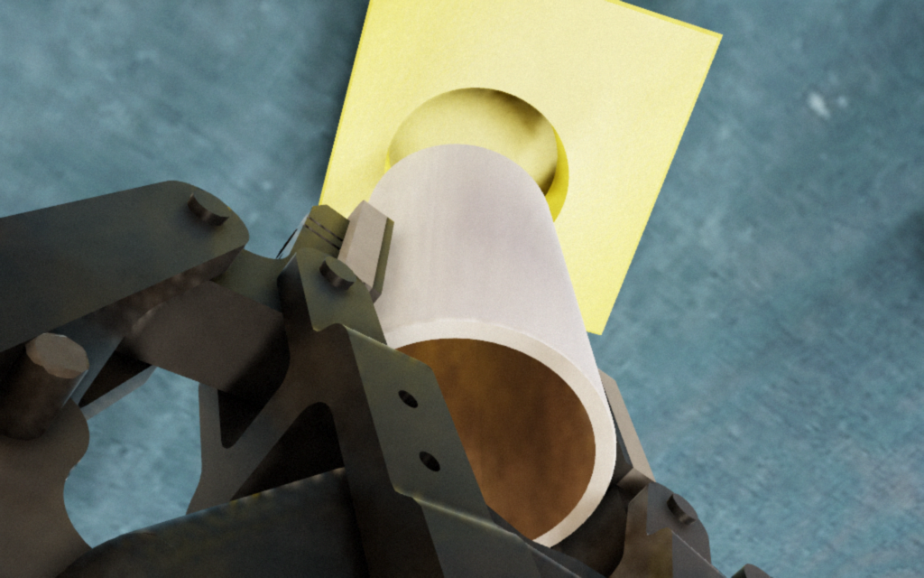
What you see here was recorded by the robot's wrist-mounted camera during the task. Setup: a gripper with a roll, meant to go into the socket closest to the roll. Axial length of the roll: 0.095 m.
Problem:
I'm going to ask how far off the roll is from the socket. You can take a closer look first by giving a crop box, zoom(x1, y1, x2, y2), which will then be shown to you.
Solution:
zoom(160, 0, 730, 570)
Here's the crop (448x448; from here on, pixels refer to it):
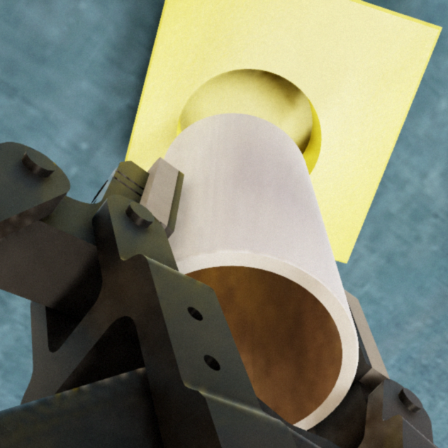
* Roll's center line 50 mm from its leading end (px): (235,251)
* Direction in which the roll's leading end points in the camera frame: [0.00, -0.41, 0.91]
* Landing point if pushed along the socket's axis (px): (232,156)
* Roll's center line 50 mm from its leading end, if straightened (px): (240,245)

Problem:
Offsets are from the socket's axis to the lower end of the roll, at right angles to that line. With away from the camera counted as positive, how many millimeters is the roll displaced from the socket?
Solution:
5.3 mm

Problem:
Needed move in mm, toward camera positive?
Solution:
5.3 mm

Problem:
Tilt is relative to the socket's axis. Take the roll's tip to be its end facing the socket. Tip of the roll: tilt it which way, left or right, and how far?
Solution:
2° to the left

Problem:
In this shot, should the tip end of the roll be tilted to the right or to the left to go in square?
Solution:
It should be tilted to the left.

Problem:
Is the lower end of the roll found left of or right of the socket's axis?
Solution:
Left

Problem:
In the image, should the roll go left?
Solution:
No
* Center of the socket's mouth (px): (249,139)

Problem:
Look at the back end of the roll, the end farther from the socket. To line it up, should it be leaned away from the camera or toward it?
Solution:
Toward it

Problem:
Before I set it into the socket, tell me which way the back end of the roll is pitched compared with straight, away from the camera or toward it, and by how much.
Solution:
Away from the camera by 2°
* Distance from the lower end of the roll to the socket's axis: 8.6 mm
